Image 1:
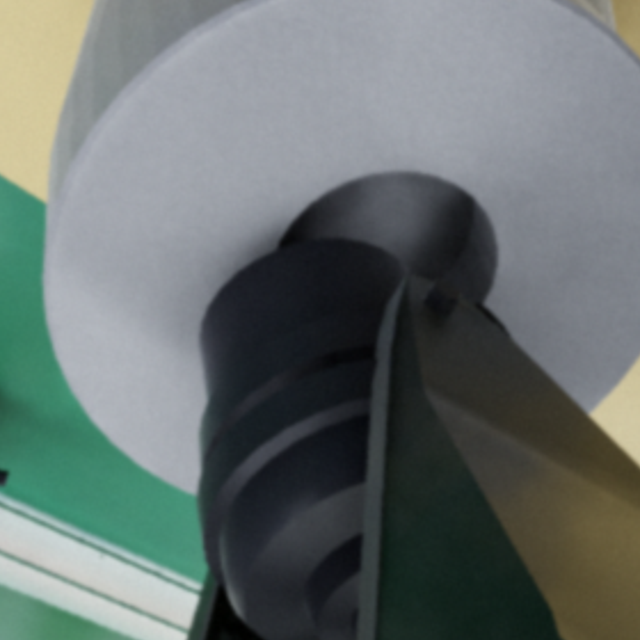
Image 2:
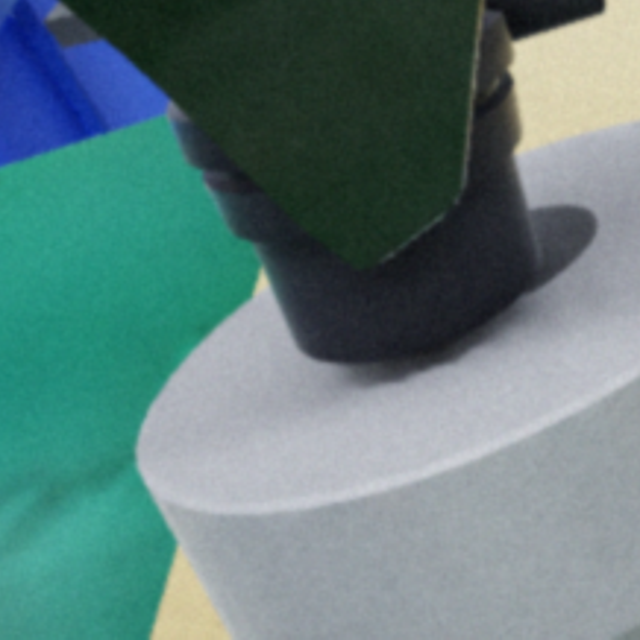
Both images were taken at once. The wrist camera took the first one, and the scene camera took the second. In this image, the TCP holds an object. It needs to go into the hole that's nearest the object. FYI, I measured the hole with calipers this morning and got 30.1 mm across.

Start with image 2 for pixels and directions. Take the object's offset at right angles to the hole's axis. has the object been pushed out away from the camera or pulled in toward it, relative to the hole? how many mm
pulled in toward the camera, 8.1 mm

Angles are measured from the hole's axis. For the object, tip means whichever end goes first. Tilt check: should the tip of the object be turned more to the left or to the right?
right

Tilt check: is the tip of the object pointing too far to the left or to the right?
left

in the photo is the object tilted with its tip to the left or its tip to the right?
left

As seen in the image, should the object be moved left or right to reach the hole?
Right

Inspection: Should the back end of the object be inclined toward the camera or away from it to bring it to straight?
The back end should be inclined 5° away from the camera.

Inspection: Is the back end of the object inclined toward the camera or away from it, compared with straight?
The back end is inclined 5° toward the camera.
